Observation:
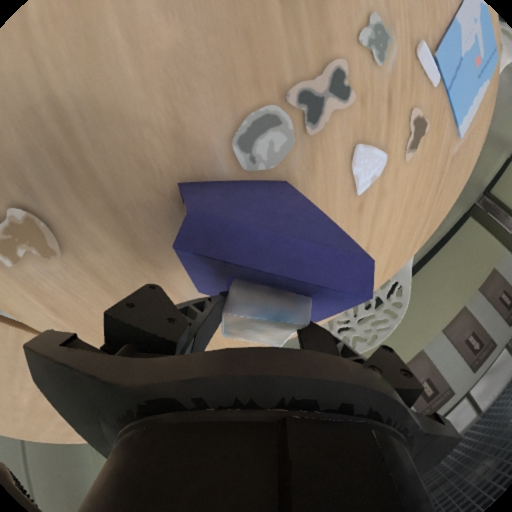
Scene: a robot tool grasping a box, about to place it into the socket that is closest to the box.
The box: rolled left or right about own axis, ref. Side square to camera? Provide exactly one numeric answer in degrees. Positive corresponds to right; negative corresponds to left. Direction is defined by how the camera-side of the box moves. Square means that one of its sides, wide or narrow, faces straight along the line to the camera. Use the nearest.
5
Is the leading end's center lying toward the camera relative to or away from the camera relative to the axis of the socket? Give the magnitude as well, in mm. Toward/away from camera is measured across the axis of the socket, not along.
Hard to tell from this view: somewhere between 6.0 mm toward and 7.0 mm away. A closer look or another angle would help.
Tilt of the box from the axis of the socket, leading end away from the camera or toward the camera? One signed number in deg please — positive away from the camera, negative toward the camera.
13
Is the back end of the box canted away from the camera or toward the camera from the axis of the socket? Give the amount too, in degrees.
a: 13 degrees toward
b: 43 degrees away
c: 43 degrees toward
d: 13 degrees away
a
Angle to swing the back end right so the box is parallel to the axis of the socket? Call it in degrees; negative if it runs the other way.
-1
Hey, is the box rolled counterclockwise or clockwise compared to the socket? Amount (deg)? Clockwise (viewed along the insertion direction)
Clockwise, 1 degree
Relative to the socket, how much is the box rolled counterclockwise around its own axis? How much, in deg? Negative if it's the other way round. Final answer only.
-1
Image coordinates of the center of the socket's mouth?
(261, 297)
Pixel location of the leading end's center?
(264, 306)
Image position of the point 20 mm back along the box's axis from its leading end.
(258, 332)
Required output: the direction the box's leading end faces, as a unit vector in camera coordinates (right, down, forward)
[0.22, -0.77, 0.60]
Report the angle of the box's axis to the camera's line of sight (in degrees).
65 degrees
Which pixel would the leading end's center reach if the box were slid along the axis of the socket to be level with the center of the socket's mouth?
(266, 297)
